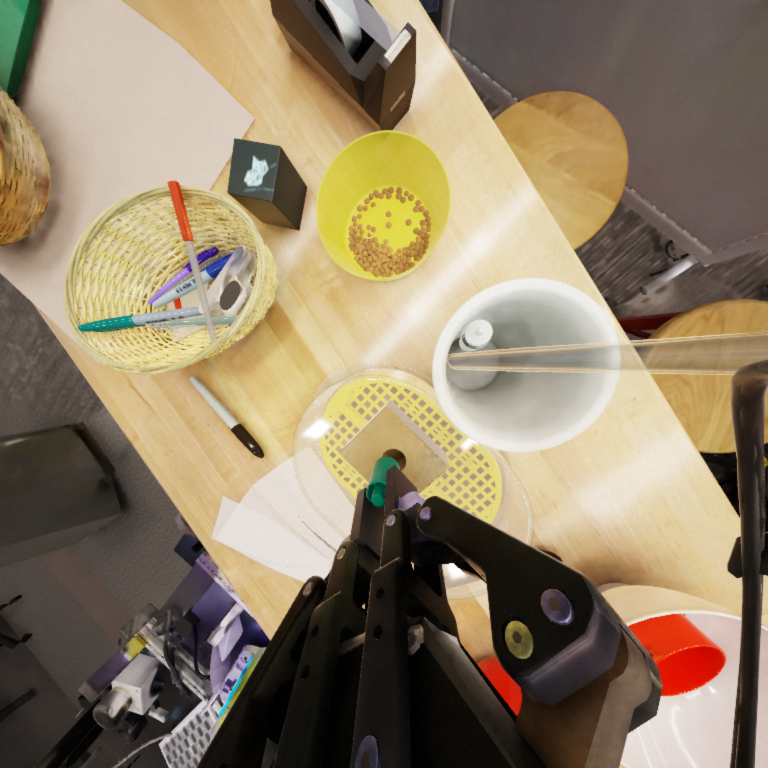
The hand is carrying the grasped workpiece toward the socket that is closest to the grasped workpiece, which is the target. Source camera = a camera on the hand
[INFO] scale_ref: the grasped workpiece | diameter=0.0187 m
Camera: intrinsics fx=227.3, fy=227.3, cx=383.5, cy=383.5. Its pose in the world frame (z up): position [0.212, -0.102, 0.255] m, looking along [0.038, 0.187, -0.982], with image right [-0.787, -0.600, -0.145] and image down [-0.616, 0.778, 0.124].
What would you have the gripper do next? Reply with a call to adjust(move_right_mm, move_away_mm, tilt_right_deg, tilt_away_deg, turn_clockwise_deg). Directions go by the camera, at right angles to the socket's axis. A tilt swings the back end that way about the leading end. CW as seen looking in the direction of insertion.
adjust(3.4, 0.4, 0, 0, 0)
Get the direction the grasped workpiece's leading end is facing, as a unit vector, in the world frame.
[0.00, -0.01, -1.00]
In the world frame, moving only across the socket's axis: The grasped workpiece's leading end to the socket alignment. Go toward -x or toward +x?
-x
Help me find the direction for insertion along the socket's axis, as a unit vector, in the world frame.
[0.00, 0.00, -1.00]
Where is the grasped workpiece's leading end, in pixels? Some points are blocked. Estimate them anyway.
x=386, y=468
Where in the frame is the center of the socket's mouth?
x=393, y=460
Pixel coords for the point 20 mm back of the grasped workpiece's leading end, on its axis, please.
x=382, y=484
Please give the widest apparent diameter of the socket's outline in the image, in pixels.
25
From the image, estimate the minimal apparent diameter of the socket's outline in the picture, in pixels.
23
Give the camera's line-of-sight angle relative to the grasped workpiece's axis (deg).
29.1
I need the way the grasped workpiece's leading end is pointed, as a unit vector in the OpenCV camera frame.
[0.15, -0.13, 0.98]
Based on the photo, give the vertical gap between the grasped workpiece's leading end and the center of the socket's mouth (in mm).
16
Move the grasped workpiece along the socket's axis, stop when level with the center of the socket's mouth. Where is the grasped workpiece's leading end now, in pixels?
x=389, y=459
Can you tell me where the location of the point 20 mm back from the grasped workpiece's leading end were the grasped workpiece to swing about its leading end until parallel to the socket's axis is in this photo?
x=382, y=484
